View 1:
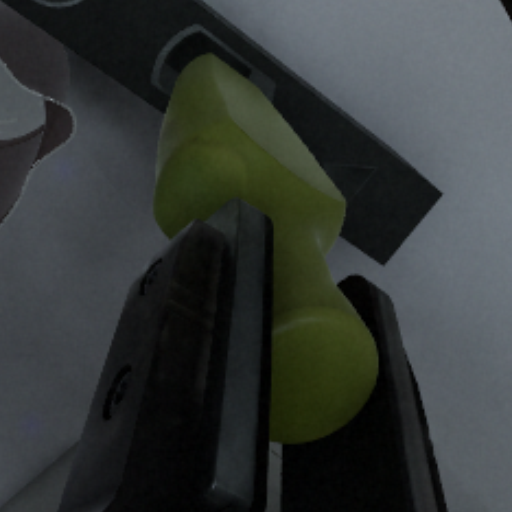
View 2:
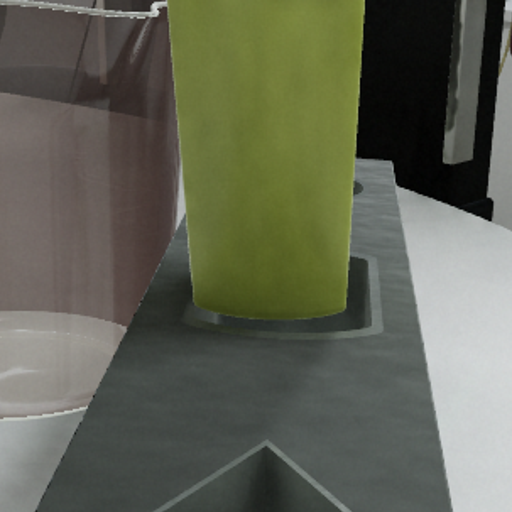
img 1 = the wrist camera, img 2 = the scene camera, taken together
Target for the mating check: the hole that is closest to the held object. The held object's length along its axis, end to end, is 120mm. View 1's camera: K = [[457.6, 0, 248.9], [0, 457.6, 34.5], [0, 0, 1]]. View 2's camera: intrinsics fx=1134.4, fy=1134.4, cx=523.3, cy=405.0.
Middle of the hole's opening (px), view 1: [214, 83]
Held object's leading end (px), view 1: [217, 92]
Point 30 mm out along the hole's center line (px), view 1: [221, 107]
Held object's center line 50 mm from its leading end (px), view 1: [235, 150]
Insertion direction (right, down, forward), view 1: [-0.15, -0.16, 0.97]
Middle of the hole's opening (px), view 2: [289, 286]
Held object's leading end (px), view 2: [274, 283]
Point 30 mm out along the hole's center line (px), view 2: [294, 96]
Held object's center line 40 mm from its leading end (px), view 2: [273, 19]
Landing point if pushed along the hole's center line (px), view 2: [274, 291]
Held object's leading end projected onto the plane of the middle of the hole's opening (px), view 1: [217, 91]
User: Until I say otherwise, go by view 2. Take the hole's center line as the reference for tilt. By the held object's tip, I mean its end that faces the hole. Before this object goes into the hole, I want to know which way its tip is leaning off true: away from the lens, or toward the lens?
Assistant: Away from the lens
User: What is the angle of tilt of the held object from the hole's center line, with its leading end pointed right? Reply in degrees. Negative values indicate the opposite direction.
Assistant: 1.4
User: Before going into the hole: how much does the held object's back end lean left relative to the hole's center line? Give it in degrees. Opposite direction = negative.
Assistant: 1.4
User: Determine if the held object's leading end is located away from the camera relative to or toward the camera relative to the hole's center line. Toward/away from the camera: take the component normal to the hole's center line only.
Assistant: Toward
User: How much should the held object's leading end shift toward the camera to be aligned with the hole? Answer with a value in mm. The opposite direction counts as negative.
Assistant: -2.9
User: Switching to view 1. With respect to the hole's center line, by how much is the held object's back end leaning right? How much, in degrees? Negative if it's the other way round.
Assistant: 0.3
